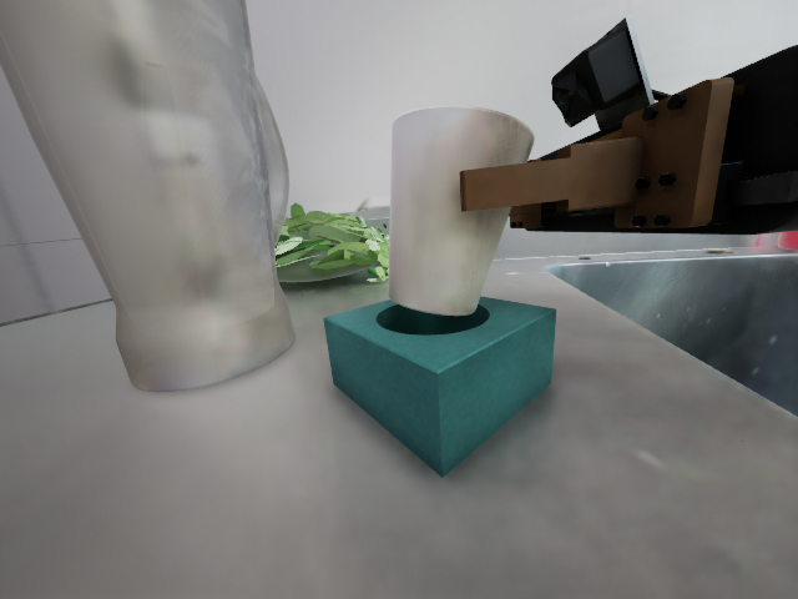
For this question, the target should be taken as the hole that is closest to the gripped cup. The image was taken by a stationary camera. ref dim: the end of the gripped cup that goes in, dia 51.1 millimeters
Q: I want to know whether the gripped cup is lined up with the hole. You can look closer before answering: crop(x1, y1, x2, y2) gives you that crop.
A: crop(350, 90, 640, 380)
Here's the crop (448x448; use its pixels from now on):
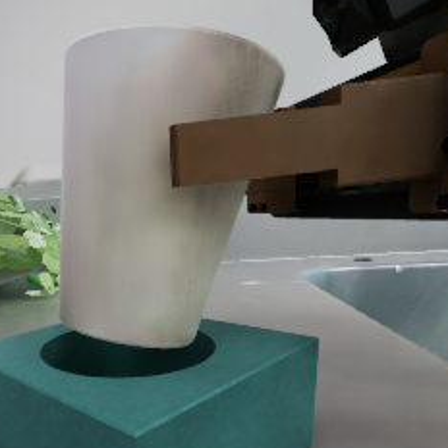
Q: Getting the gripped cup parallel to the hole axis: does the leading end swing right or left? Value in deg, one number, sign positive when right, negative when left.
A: 13
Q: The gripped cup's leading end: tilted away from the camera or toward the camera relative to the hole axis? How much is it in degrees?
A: Toward, 3 degrees
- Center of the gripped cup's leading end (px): [124, 327]
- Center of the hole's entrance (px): [125, 345]
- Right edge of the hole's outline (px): [214, 341]
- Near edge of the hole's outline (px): [127, 378]
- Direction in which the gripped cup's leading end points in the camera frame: [-0.14, 0.96, 0.23]
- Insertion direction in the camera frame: [0.08, 0.96, 0.25]
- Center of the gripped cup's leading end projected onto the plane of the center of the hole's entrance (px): [125, 345]
